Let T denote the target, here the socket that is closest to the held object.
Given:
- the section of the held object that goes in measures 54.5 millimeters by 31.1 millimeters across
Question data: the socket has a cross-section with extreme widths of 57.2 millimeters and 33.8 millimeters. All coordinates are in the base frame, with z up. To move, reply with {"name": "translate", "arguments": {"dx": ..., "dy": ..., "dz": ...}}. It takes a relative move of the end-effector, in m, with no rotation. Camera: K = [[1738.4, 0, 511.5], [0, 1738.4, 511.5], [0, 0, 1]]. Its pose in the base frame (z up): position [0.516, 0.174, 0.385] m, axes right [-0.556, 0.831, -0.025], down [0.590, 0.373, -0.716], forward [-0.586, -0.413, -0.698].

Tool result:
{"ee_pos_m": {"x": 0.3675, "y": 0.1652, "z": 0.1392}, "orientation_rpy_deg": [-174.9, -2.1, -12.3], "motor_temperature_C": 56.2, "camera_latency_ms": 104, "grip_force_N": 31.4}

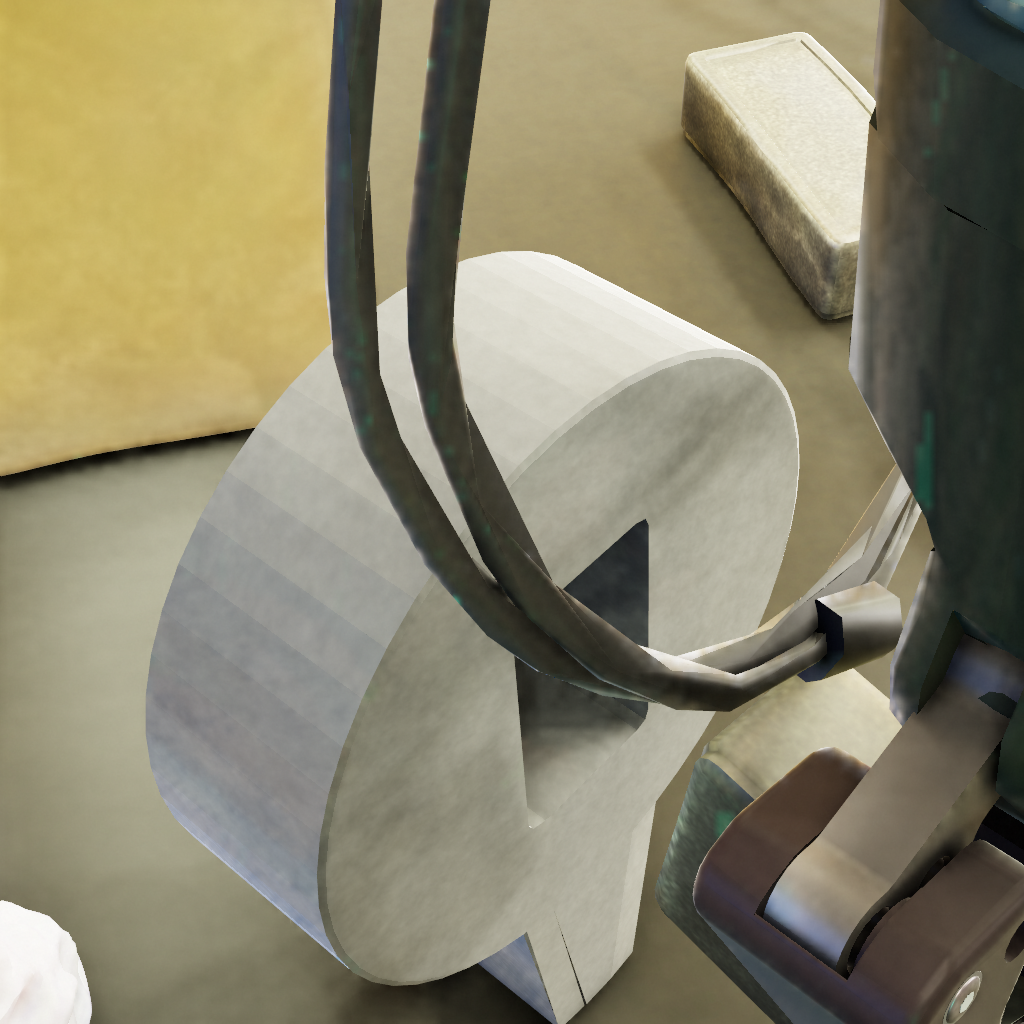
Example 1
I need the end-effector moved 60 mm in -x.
{"name": "translate", "arguments": {"dx": -0.0600, "dy": 0.0000, "dz": 0.0000}}
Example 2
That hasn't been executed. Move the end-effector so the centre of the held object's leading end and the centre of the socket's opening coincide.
{"name": "translate", "arguments": {"dx": -0.0026, "dy": -0.0290, "dz": 0.0029}}
